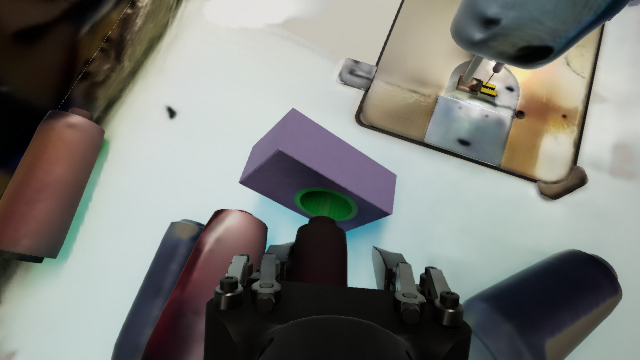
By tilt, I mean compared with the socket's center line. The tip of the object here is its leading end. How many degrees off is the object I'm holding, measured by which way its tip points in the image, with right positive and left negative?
-8°
